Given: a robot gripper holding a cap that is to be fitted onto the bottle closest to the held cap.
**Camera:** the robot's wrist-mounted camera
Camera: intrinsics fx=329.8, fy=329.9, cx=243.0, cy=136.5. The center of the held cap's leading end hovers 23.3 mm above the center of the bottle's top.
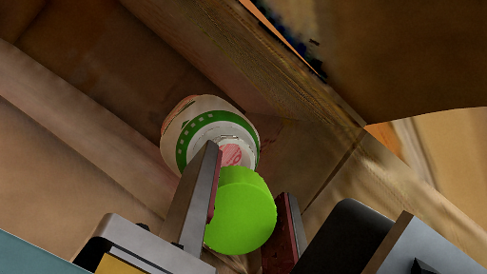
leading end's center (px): (232, 200)
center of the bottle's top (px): (230, 164)
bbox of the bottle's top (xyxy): [204, 139, 254, 189]
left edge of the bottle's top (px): (204, 165)
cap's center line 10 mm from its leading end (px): (235, 212)
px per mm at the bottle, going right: 2.0
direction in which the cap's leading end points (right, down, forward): [-0.15, -0.25, 0.96]
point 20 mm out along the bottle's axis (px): (239, 173)
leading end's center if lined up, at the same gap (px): (241, 175)
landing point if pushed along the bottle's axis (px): (222, 186)
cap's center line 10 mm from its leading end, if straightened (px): (237, 208)

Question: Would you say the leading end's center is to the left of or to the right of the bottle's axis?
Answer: left

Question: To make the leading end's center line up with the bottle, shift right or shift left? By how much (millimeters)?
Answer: right, 3.8 mm

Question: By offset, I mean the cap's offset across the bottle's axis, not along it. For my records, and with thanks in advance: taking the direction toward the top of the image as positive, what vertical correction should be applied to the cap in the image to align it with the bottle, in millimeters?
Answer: +10.4 mm

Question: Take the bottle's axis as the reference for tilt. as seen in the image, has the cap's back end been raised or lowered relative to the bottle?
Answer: it's been lowered.

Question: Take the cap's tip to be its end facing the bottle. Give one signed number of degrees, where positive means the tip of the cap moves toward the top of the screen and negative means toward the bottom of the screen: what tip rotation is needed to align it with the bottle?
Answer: -8
